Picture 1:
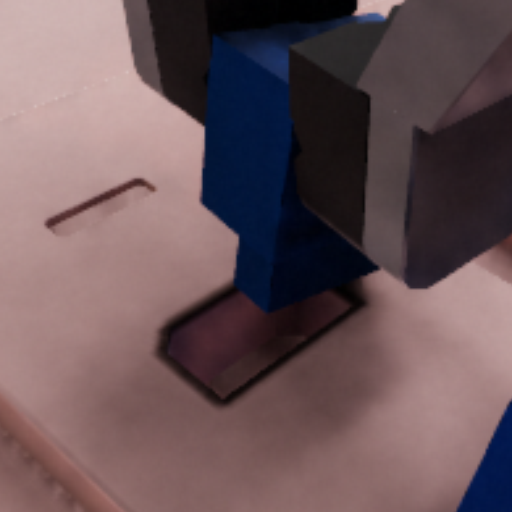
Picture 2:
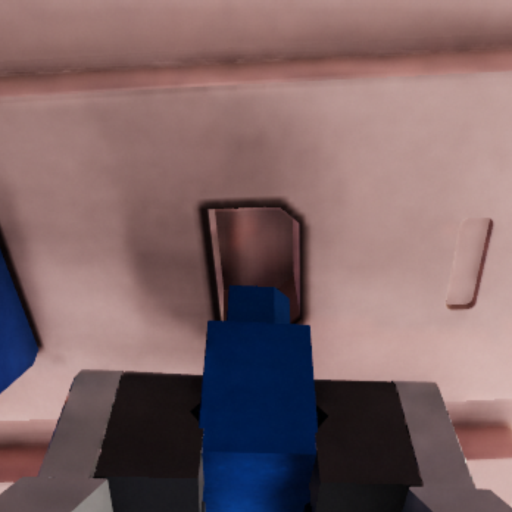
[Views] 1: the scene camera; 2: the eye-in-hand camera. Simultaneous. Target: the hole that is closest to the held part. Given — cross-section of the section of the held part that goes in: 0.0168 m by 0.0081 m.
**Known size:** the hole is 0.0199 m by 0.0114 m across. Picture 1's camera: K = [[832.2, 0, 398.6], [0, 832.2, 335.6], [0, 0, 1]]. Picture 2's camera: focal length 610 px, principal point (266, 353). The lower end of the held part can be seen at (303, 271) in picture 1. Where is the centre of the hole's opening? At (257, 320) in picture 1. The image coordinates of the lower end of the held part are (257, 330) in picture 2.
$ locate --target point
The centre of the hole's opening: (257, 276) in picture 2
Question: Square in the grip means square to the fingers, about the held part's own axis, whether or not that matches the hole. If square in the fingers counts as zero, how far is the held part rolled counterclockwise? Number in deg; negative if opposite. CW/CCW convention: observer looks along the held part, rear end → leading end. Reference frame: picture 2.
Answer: 0
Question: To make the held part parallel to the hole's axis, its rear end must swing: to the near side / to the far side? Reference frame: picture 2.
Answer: Near side
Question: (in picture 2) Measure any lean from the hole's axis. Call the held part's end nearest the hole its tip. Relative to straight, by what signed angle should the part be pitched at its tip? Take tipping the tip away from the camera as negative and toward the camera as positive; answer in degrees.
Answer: -10°
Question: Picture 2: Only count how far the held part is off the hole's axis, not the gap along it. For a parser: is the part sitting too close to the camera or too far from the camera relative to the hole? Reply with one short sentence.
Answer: It is too far from the camera.
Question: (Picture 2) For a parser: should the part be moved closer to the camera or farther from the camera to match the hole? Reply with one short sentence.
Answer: It should be moved closer to the camera.
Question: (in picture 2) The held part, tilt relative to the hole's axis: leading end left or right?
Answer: Right
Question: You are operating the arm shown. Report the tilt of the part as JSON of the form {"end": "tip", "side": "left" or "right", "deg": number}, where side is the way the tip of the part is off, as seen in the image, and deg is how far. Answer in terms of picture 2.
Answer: {"end": "tip", "side": "right", "deg": 2}
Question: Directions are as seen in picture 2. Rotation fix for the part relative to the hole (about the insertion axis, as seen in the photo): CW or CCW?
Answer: CCW
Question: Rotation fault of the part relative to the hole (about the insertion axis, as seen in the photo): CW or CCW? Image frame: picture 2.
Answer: CW
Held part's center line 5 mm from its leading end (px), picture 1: (310, 234)
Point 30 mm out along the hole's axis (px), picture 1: (243, 65)
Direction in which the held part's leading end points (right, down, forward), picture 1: [-0.22, 0.76, 0.61]
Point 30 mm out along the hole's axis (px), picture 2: (263, 445)
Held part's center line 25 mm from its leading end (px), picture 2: (254, 497)
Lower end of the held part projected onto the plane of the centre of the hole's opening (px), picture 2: (257, 316)
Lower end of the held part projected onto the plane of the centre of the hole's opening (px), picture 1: (303, 293)
